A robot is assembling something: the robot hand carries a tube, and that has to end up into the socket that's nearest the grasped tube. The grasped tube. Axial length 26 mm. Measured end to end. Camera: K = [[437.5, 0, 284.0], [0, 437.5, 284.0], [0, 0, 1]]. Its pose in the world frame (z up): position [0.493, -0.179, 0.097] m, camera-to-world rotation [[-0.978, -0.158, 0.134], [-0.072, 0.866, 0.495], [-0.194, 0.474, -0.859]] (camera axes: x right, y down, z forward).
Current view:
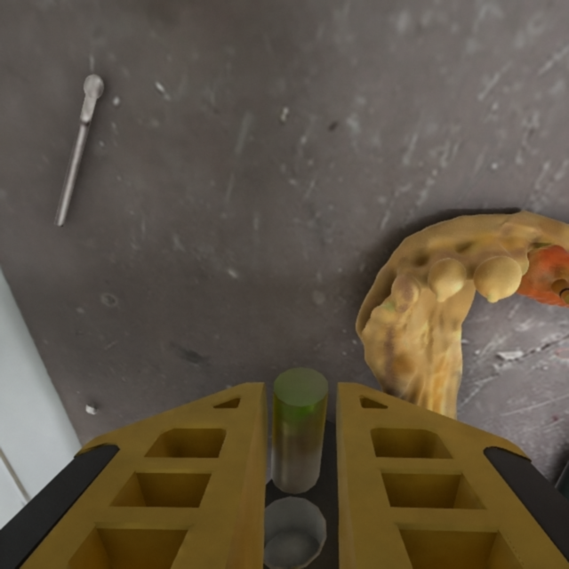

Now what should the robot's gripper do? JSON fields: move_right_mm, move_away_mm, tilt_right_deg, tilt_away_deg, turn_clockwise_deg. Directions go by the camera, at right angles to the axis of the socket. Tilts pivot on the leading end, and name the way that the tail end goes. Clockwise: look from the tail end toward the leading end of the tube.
{"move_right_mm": -2.5, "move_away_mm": -7.3, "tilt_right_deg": -5, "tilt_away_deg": 1, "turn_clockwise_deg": 0}
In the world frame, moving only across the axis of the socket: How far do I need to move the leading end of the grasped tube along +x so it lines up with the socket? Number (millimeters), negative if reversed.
0.6
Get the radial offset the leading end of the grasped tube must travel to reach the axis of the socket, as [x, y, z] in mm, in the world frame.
[0.6, 0.1, 7.7]
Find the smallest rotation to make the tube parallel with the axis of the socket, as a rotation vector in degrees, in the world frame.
[0, 0, 5]
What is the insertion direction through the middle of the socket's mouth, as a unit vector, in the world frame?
[-0.13, 0.99, 0.00]
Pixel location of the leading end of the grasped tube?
(295, 471)
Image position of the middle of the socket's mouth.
(289, 531)
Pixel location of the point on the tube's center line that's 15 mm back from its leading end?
(297, 425)
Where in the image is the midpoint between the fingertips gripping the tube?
(301, 396)
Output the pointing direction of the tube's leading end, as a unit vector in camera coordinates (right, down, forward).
[-0.03, 0.87, 0.49]
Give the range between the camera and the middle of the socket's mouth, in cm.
11.7 cm
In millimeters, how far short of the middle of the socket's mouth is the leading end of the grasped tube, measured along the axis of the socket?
11.1 mm
